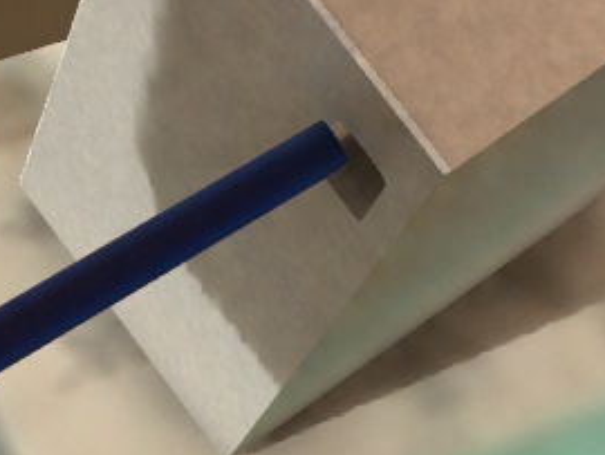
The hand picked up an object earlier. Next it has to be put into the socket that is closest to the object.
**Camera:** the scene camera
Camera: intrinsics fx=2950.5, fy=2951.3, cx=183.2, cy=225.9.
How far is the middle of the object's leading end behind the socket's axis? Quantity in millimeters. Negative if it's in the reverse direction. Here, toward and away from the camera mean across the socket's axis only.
-3
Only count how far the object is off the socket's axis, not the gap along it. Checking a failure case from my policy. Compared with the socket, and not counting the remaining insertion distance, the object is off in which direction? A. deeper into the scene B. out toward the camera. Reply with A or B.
B
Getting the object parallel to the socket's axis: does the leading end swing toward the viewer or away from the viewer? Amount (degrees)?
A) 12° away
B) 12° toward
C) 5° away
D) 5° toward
B
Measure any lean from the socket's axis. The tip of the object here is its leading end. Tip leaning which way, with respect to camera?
Away from the camera.
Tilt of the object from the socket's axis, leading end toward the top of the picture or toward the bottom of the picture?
down
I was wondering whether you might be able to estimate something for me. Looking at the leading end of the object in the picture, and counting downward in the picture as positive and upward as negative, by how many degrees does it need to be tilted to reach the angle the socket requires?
-3°
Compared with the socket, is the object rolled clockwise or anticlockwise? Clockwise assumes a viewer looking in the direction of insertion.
clockwise
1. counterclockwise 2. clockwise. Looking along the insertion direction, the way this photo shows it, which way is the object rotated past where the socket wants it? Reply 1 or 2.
2
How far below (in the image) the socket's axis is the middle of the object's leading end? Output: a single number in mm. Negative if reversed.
-3
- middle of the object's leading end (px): (314, 153)
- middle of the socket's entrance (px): (348, 170)
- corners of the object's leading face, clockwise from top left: (276, 145), (325, 116), (353, 162), (303, 190)
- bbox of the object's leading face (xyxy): [276, 116, 353, 190]
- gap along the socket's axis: 3 mm
